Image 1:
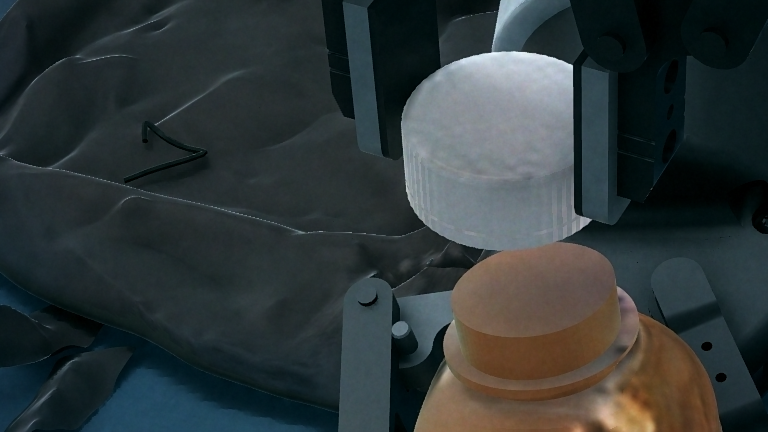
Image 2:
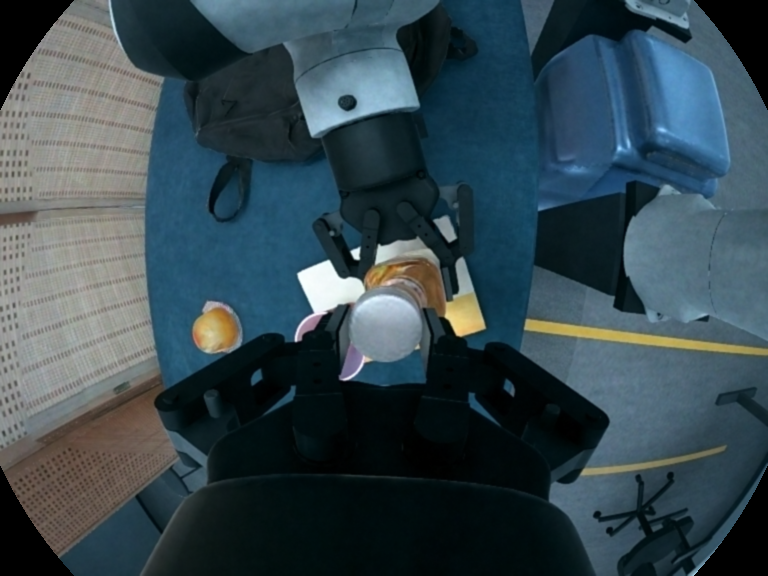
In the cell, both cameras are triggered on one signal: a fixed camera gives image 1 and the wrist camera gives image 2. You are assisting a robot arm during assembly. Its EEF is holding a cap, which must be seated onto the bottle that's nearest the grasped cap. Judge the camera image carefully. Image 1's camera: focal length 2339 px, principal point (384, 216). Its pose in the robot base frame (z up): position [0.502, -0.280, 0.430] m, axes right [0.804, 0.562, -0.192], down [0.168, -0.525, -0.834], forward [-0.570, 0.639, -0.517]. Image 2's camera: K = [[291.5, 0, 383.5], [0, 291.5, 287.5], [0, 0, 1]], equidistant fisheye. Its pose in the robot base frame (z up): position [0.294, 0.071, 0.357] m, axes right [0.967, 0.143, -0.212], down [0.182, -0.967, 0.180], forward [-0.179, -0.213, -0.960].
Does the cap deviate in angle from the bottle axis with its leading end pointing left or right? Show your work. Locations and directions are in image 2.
Leading end at (385, 318)
10 mm back along its center line: (385, 325)
If it were straight, that would be at (382, 323)
The difference has a component of 3.5 px right
At about 1.84 px/mm, that's 3.5 / 1.84 = 1.9 mm
Its rear end leans asin(1.9 / 10) = 11° that way, so its leading end points left
Final answer: Left
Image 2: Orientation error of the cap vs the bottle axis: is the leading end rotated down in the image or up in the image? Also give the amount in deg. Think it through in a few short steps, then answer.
Leading end at (385, 318)
10 mm back along its center line: (385, 325)
If it were straight, that would be at (382, 323)
The difference has a component of 1.8 px down in the image
At about 1.78 px/mm, that's 1.8 / 1.78 = 1.0 mm
Its rear end leans asin(1.0 / 10) = 6° that way, so its leading end points up in the image
Final answer: Up, 6 degrees
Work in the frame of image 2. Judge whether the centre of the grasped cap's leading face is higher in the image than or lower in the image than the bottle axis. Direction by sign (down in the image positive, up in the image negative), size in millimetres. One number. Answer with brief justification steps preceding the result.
Leading end at (385, 318), bottle at (396, 310)
Gap along the axis ≈ 23.0 mm
Pushed straight on, it lands at (393, 308)
Its miss has a component of 2.6 px up in the image
Scale that way ≈ 1.51 px/mm
Offset = 2.6 / 1.51 = 1.7 mm
Final answer: -1.7
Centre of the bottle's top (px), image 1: (532, 288)
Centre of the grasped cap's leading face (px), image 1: (508, 182)
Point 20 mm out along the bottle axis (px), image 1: (516, 201)
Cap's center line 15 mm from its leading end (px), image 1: (505, 120)
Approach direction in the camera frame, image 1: [0.19, 0.83, 0.52]
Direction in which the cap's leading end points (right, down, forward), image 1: [0.07, 0.74, 0.67]
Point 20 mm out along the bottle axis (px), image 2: (390, 319)
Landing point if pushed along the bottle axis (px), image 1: (527, 282)
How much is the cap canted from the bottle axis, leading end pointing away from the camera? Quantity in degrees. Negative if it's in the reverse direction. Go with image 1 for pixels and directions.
11
